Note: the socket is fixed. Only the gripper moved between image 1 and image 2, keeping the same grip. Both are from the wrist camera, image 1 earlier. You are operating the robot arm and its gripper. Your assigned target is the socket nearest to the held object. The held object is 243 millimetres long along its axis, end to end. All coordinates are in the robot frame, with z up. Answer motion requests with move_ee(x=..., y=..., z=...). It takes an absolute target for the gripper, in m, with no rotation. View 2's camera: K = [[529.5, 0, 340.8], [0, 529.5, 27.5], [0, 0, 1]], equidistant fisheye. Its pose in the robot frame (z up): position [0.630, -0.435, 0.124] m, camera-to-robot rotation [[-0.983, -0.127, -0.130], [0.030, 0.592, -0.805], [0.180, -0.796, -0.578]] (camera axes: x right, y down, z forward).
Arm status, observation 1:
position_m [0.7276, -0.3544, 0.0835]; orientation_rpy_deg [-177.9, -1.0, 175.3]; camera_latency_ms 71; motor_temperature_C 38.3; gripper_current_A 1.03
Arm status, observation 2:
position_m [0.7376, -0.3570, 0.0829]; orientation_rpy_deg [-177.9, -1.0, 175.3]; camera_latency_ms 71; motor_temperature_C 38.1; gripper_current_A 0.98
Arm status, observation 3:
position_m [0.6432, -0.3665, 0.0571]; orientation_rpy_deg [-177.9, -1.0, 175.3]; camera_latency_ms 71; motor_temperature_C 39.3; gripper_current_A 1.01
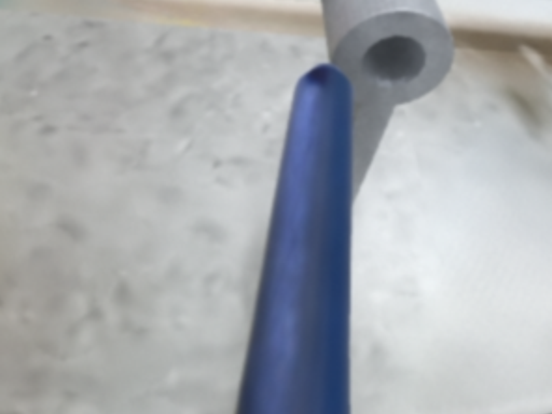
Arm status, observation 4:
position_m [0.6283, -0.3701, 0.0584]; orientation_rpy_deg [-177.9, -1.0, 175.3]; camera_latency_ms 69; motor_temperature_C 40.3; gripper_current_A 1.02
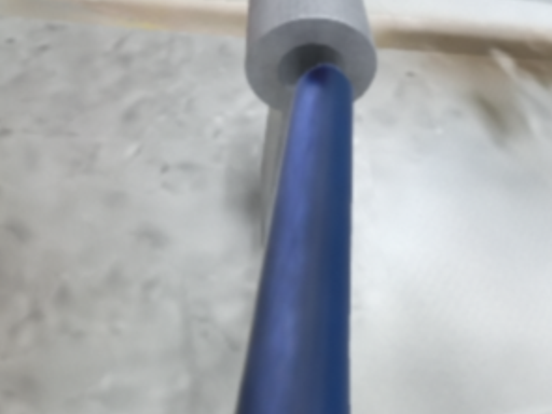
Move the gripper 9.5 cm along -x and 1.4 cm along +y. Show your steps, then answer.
Now at [0.6283, -0.3701, 0.0584]
Move by [-0.0950, 0.0140, 0.0000]
x: 0.6283 - 0.0950 = 0.5333
y: -0.3701 + 0.0140 = -0.3561
z: 0.0584 + 0.0000 = 0.0584
So: move_ee(x=0.5333, y=-0.3561, z=0.0584)
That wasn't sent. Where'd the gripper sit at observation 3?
[0.6432, -0.3665, 0.0571]
